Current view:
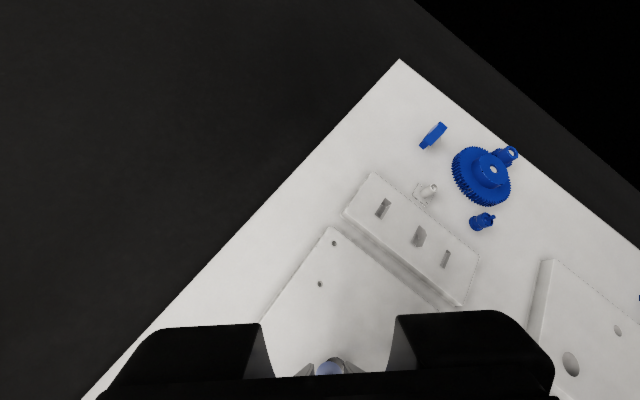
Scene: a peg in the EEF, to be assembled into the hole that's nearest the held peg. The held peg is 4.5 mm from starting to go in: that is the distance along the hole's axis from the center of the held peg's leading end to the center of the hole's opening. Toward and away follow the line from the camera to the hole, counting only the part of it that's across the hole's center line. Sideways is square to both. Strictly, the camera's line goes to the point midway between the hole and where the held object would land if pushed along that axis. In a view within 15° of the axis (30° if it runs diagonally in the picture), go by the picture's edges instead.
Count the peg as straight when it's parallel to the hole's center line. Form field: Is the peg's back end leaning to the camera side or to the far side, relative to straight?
The back end leans 15° to the camera side.

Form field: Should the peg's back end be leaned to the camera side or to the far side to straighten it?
The back end should be leaned 15° to the far side.

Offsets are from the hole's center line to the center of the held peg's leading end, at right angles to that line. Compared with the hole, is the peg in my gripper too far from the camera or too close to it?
It's too close to the camera.
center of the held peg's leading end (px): (329, 376)
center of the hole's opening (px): (334, 373)
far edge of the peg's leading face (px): (341, 383)
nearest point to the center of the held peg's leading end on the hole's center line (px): (337, 374)
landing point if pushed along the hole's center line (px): (326, 375)
